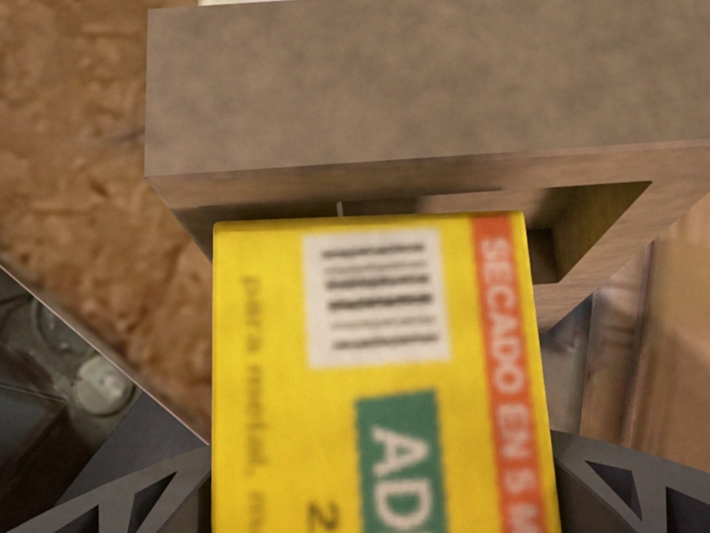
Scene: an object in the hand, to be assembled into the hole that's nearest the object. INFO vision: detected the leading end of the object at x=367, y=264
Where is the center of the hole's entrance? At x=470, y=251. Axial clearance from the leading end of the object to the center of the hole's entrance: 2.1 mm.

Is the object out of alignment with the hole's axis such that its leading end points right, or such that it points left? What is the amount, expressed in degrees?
0 degrees
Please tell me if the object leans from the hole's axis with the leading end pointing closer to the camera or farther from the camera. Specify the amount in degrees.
0 degrees
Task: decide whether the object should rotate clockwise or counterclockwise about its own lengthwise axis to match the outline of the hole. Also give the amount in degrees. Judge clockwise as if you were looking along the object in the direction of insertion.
counterclockwise, 1 degree
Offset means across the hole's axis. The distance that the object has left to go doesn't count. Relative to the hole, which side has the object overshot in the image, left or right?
Left
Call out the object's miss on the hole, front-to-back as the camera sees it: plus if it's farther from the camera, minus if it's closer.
-5 mm
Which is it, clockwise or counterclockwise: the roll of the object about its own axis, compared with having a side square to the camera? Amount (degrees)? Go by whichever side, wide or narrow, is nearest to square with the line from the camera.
clockwise, 1 degree
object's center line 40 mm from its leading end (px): x=385, y=518
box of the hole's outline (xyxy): [336, 180, 654, 297]
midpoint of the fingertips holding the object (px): x=381, y=497
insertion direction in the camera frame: [-0.07, -0.95, 0.30]
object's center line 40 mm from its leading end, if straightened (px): x=384, y=519
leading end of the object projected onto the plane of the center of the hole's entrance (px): x=366, y=252
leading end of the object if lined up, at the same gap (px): x=472, y=262
